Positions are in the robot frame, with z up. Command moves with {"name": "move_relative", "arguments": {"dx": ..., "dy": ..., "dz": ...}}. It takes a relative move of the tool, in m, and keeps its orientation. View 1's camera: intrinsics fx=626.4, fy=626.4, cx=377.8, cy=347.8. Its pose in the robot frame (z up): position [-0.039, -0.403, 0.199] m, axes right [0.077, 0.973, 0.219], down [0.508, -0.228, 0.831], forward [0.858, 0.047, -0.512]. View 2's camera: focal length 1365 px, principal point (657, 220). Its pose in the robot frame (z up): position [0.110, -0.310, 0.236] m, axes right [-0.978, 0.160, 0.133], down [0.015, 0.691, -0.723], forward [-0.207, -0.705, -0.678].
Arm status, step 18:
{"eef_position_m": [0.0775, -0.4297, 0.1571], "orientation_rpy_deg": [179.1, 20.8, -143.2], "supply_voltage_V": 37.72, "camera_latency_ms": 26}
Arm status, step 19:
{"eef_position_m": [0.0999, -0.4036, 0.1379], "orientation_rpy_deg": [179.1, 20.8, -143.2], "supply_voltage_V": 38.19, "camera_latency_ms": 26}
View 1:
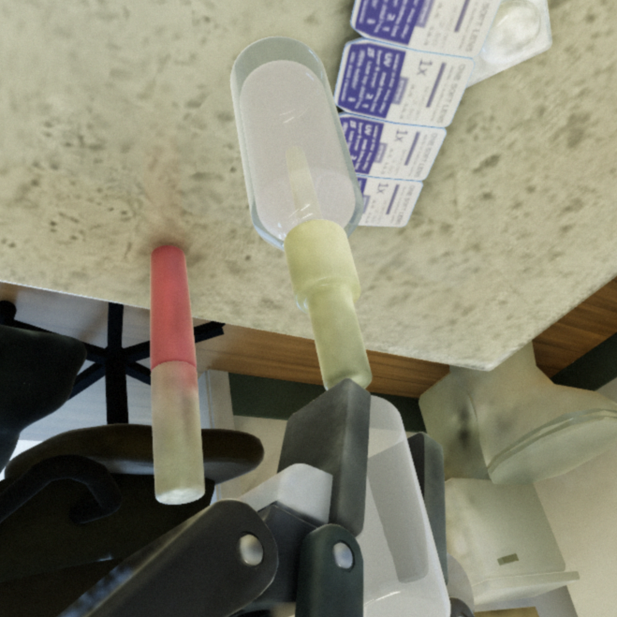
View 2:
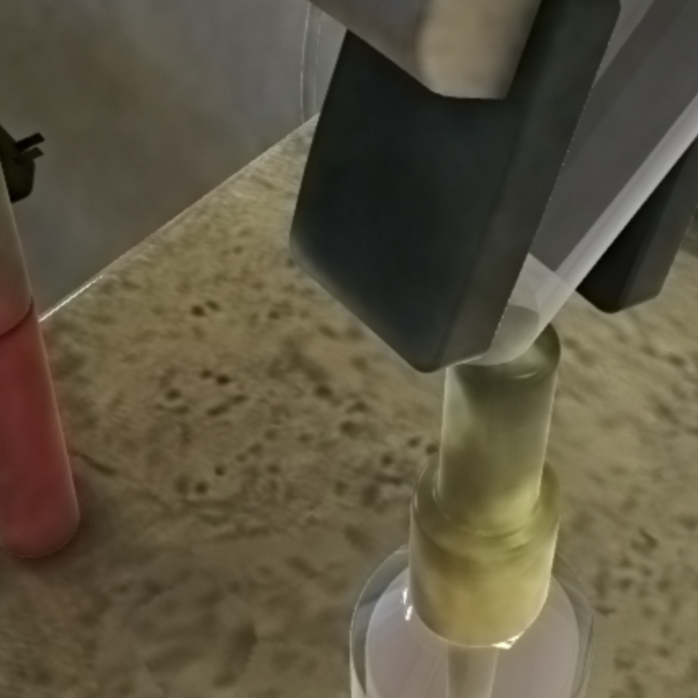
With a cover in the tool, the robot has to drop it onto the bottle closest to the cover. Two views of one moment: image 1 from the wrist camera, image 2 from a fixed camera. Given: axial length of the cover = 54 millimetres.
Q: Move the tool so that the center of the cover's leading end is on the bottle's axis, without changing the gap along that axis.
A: {"name": "move_relative", "arguments": {"dx": -0.0064, "dy": -0.0001, "dz": 0.0000}}
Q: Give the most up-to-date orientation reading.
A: [179.1, 20.8, -143.2]
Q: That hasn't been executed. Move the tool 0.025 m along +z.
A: {"name": "move_relative", "arguments": {"dx": 0.0000, "dy": 0.0000, "dz": 0.0250}}
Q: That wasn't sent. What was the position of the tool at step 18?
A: [0.0775, -0.4297, 0.1571]
